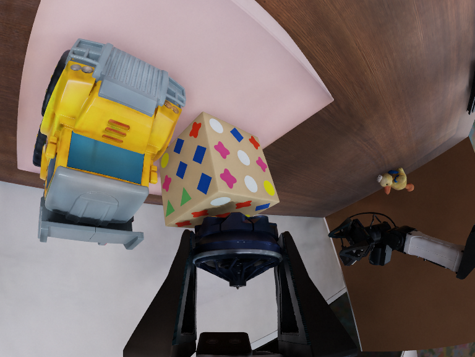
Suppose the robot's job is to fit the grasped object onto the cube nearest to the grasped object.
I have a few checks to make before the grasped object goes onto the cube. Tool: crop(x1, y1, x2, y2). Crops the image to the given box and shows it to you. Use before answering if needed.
crop(90, 110, 330, 350)
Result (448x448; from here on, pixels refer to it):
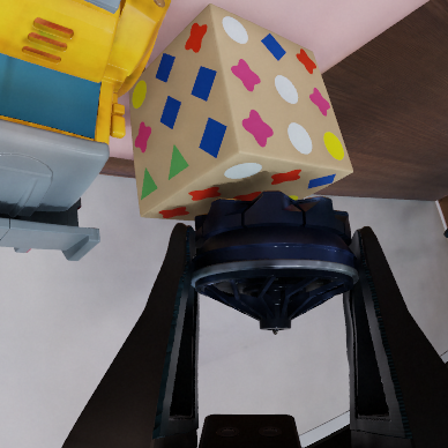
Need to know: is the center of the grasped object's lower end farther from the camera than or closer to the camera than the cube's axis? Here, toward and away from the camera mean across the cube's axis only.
Closer
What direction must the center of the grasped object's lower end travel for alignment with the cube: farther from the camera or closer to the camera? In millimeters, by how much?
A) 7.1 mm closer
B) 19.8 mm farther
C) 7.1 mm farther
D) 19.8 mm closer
C
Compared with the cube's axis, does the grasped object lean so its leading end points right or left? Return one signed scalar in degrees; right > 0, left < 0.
11.5
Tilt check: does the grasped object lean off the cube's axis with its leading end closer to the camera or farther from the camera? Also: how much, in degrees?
Farther, 5.7°
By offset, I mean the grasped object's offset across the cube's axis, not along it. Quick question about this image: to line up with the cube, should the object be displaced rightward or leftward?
It should be displaced leftward.
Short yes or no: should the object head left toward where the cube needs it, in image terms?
Yes
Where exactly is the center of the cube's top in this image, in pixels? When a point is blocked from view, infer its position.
(248,198)
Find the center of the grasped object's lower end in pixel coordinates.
(271,216)
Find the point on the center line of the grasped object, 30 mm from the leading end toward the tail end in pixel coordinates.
(273,308)
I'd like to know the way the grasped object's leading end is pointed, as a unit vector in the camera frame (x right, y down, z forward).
[-0.02, -0.85, 0.52]
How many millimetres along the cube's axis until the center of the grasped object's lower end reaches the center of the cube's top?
10.0 mm
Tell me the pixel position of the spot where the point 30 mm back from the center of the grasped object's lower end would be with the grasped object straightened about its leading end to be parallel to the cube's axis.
(293,306)
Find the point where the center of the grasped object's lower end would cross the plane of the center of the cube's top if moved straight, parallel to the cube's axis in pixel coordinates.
(264,188)
